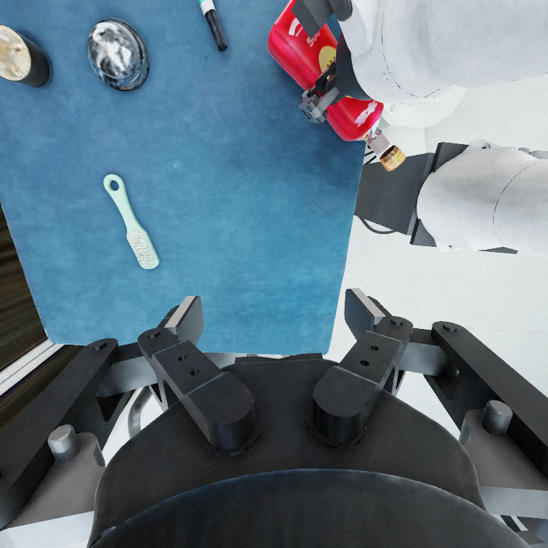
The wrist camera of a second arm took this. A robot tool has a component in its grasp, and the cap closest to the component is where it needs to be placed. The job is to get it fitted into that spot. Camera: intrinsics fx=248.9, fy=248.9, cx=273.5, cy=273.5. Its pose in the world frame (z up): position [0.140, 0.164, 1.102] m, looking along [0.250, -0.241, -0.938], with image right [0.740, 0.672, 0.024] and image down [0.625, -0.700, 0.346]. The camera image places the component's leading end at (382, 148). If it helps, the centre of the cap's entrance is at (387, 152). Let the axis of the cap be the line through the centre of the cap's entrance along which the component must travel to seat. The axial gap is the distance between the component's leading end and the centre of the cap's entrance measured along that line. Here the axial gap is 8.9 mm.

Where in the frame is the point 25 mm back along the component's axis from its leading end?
(372, 135)

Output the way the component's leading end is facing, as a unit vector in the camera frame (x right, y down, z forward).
[0.73, 0.60, 0.32]

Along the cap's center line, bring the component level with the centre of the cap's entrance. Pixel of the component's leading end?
(386, 152)

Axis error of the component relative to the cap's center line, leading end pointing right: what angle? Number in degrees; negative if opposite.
-1.6

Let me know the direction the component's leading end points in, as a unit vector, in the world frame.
[1.00, 0.00, -0.08]

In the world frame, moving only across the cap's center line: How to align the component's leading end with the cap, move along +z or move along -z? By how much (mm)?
Can't tell exactly from this view: probably between 6.0 mm -z and 8.0 mm +z. I'd look again from closer, or from another side.

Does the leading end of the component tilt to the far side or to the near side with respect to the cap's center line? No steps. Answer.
Far side

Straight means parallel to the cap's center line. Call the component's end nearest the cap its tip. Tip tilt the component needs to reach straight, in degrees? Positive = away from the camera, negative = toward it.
-4.1°

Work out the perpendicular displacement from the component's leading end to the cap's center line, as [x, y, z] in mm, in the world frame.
[0.0, 0.1, 3.2]

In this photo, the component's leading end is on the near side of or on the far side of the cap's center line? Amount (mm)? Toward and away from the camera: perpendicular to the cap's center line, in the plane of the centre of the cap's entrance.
Can't tell exactly from this view: somewhere between 0.0 mm and 27.0 mm to the far side. A closer look or another angle would help.
